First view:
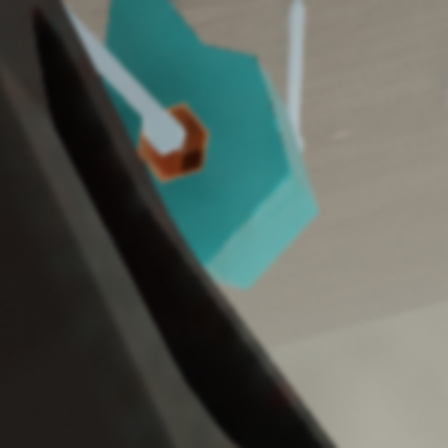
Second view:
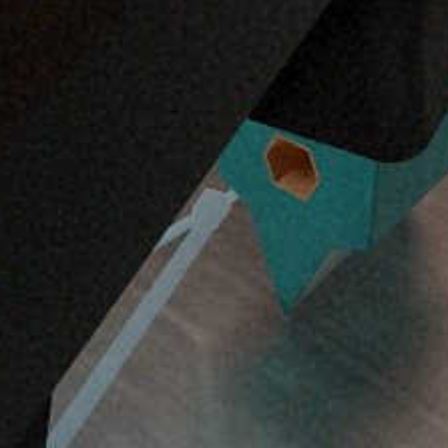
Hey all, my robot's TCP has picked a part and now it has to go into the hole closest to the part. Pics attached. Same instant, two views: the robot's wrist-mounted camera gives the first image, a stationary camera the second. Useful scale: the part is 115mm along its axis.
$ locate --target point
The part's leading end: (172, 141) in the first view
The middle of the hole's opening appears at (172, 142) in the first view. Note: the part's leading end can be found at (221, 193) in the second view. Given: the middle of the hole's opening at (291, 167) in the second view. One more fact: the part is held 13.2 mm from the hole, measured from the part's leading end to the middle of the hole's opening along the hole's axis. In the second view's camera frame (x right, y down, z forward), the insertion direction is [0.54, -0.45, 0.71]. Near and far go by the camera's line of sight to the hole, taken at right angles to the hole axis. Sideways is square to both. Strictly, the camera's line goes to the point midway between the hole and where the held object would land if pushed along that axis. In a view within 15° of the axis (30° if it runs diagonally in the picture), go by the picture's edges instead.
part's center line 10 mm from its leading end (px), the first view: (140, 108)
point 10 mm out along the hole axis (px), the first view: (158, 128)
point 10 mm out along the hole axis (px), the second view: (247, 202)
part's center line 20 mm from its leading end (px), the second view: (138, 313)
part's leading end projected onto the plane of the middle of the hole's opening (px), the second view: (281, 146)
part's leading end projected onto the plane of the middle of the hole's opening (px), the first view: (191, 159)
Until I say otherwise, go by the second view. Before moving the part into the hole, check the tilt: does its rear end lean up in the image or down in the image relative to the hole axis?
down
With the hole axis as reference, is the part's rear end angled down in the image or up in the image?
down
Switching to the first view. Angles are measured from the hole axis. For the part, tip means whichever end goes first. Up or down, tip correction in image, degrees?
Up 13°
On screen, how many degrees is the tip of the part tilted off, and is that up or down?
13°, down
